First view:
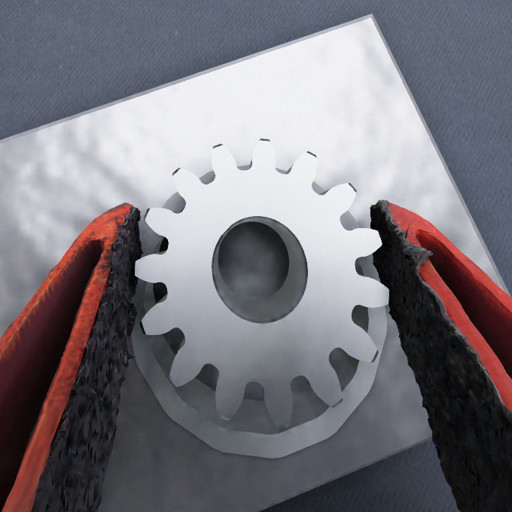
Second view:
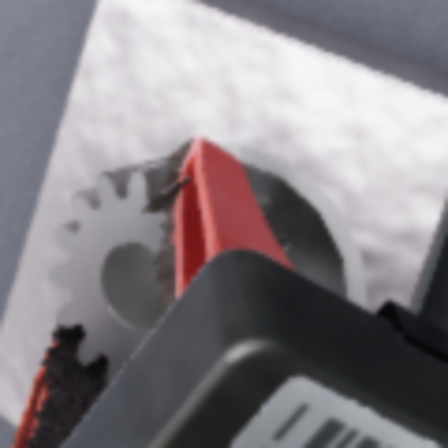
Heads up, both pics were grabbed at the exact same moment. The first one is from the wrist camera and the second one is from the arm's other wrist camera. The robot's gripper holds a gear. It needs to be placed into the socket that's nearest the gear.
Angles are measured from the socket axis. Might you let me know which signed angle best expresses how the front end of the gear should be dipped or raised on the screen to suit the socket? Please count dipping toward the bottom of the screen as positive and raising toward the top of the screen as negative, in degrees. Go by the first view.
-5°
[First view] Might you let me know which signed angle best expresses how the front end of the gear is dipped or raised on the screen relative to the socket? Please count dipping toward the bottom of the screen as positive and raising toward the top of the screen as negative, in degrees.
+5°
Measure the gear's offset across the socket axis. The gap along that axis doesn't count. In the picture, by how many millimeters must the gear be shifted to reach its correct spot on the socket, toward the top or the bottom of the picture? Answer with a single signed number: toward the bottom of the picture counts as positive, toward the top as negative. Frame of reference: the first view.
+8.0 mm
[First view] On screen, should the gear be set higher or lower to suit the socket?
lower
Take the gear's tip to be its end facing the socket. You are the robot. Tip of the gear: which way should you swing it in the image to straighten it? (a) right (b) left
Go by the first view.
b
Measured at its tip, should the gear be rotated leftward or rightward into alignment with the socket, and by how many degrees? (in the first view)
Leftward, 2°
